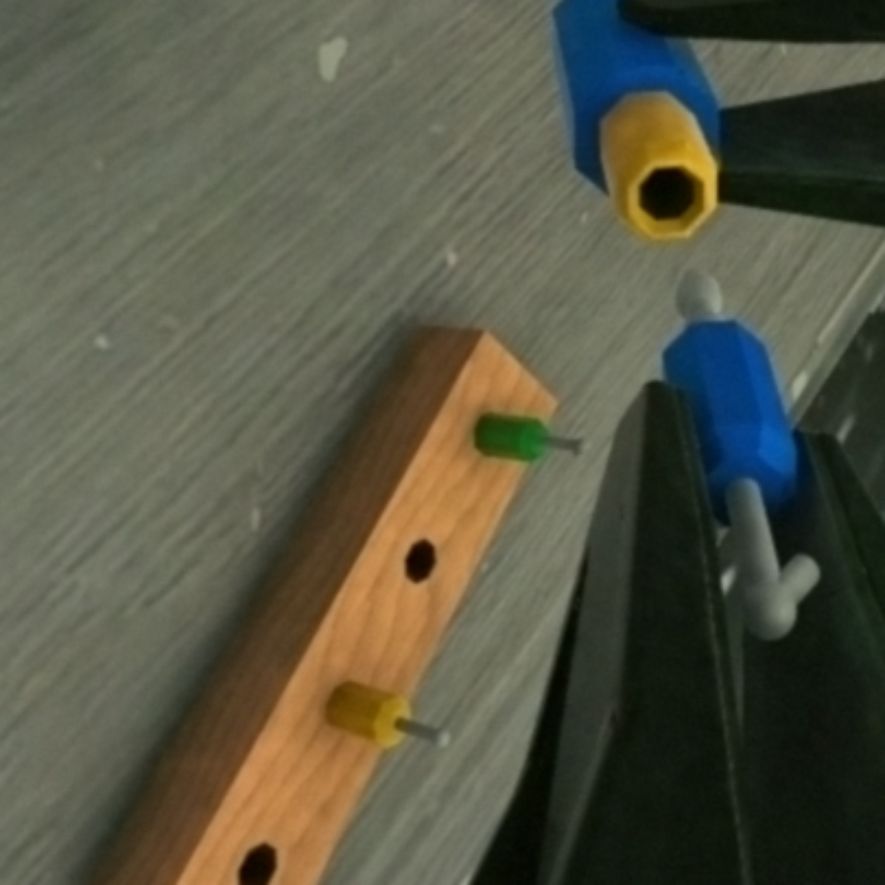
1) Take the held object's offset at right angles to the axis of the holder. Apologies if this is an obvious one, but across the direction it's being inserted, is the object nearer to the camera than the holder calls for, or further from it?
further
